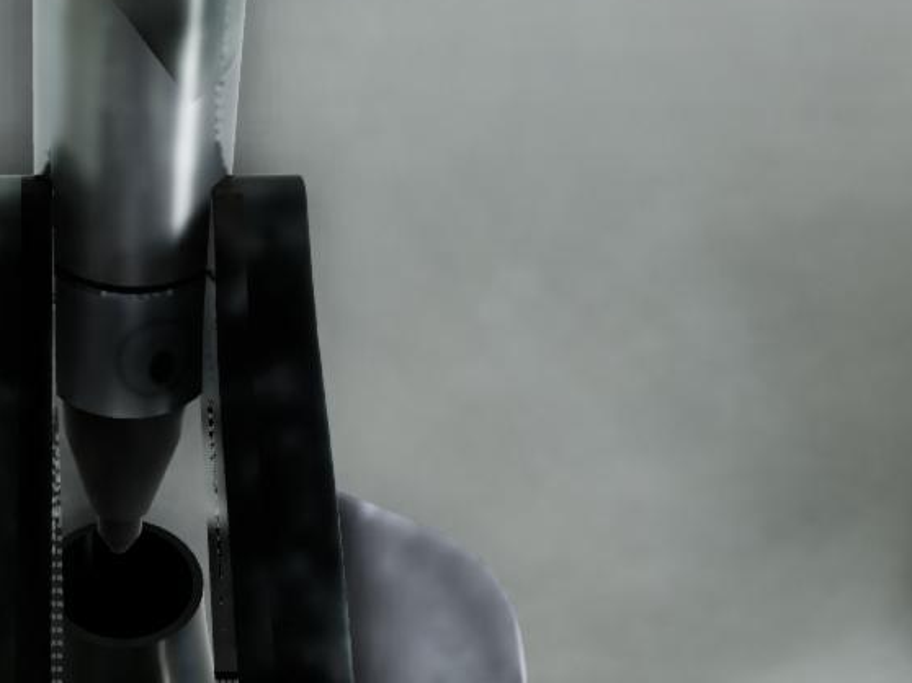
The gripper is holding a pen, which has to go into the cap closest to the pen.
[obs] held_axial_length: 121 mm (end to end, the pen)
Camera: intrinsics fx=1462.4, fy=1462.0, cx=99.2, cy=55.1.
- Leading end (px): [118, 548]
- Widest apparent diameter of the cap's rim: 142 px
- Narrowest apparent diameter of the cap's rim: 111 px
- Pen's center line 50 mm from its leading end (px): [135, 86]
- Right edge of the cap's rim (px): [193, 582]
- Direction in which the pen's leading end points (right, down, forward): [-0.02, 0.86, 0.50]
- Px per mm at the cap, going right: 10.4
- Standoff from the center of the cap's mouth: 7 mm
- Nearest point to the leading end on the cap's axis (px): [122, 528]
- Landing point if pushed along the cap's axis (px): [117, 601]
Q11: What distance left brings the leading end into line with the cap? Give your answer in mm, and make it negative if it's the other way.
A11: 0
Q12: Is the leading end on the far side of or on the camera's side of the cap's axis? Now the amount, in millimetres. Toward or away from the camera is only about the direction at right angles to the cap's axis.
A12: Camera's side, 3 mm
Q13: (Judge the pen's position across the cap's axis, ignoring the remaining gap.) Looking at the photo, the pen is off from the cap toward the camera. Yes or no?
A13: Yes
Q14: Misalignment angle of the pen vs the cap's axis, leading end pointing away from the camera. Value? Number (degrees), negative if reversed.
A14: +2
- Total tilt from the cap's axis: 2°
